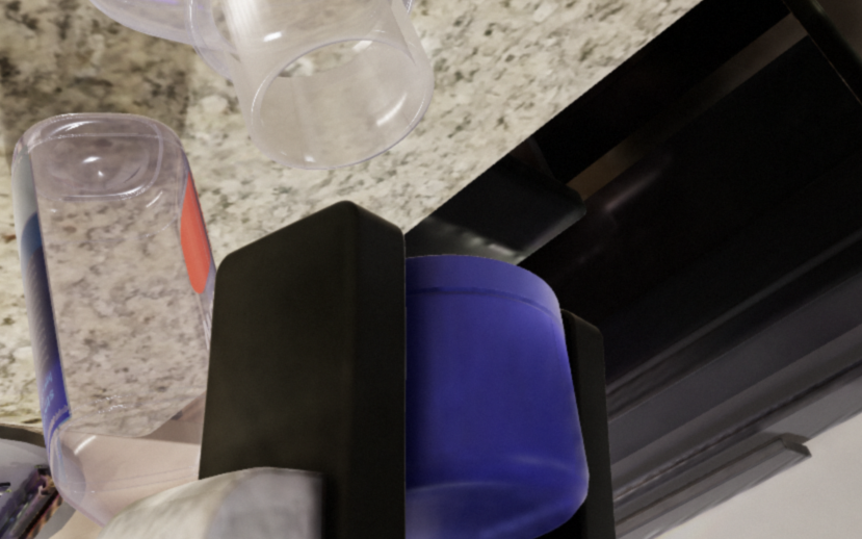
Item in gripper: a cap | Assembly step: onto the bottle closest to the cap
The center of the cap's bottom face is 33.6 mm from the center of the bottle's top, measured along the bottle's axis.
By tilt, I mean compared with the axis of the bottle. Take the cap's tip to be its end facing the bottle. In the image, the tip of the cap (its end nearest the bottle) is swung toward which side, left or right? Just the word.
right

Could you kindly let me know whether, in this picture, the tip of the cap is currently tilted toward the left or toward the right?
The tip is tilted toward the right.

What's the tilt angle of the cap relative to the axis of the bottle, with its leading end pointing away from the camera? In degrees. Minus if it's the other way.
+2

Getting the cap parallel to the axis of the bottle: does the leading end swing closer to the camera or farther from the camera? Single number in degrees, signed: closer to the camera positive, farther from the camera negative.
+2

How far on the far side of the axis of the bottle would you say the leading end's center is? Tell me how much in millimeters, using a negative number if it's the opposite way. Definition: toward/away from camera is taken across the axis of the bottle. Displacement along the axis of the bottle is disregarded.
+1.6

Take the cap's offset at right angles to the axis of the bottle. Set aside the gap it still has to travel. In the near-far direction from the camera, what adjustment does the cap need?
Move it nearer the camera.
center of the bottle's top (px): (342, 105)
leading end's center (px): (426, 327)
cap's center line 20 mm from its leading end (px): (445, 494)
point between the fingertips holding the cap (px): (424, 297)
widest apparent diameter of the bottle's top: 195 px
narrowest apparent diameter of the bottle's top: 132 px
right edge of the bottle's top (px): (434, 72)
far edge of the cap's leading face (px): (445, 381)
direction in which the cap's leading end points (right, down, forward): [-0.11, -0.86, 0.49]
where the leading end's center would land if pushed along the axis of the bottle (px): (346, 112)
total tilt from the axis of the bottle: 12°
